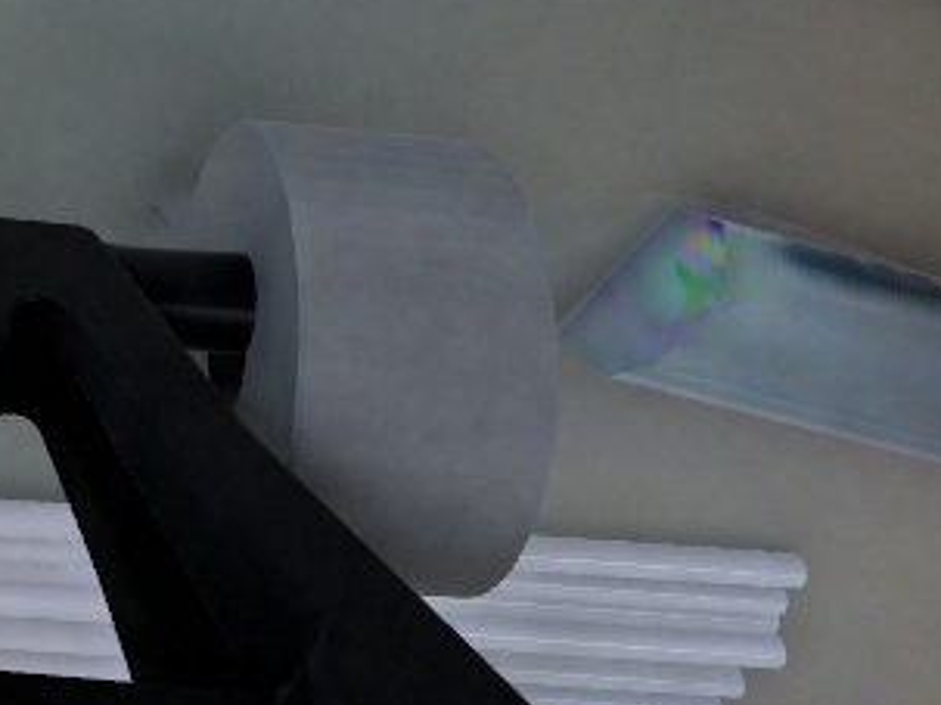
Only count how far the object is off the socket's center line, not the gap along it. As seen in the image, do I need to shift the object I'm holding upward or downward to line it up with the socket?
downward

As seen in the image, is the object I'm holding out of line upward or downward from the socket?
upward

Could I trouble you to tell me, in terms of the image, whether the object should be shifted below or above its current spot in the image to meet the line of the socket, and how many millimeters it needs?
Below, 4.5 mm

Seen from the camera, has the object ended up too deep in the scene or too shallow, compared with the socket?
Too shallow
